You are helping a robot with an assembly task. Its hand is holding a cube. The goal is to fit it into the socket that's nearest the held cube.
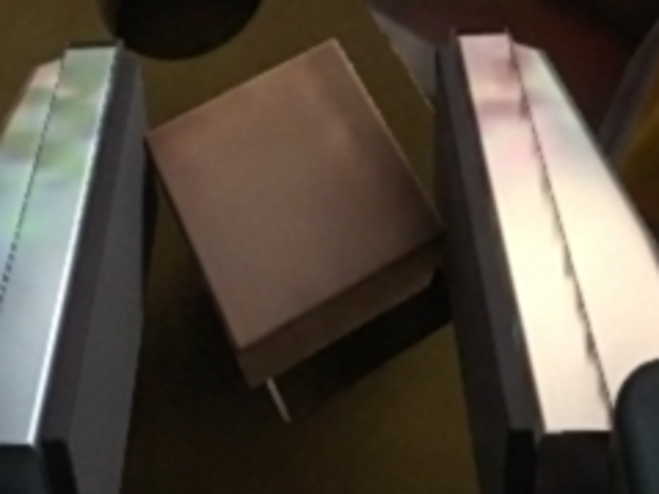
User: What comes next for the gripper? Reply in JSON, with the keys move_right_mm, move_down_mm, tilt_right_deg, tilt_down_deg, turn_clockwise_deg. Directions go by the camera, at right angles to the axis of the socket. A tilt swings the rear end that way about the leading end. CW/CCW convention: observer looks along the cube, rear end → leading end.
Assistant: {"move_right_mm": 3.0, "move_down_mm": 0.9, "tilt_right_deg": -4, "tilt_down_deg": 0, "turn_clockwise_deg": -1}
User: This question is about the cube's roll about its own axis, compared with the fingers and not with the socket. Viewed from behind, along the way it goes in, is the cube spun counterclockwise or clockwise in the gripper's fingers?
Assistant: counterclockwise
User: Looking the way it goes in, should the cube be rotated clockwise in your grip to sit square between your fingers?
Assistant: Yes
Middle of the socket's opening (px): (329, 260)
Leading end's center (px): (295, 240)
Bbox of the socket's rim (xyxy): [191, 118, 478, 425]
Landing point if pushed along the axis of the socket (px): (300, 251)
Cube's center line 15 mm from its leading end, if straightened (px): (278, 198)
